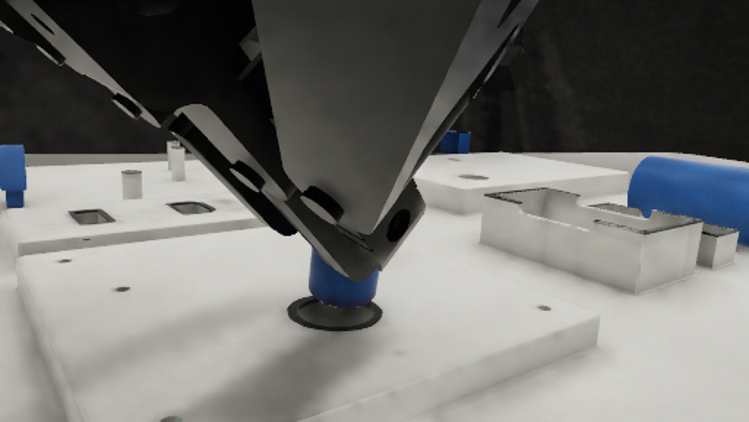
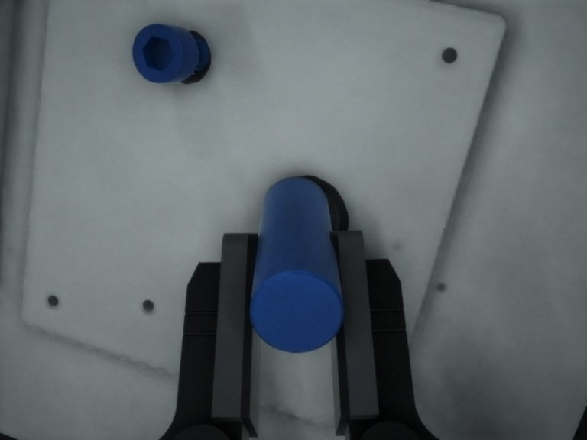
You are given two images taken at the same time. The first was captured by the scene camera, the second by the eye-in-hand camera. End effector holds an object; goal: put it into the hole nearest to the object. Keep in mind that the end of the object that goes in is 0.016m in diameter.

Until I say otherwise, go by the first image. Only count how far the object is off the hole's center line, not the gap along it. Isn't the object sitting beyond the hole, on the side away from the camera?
Yes
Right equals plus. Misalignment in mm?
1 mm
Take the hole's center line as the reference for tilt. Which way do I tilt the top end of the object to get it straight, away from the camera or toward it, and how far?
Away from the camera, 15 degrees
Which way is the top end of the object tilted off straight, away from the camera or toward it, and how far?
Toward the camera, 15 degrees
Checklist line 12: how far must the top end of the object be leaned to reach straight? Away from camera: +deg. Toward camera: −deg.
15°
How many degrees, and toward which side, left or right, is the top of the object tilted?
4 degrees, right
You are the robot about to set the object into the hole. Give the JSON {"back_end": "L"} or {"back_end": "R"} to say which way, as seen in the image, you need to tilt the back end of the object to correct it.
{"back_end": "L"}
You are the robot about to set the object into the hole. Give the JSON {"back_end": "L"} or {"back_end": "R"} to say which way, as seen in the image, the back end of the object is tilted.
{"back_end": "R"}
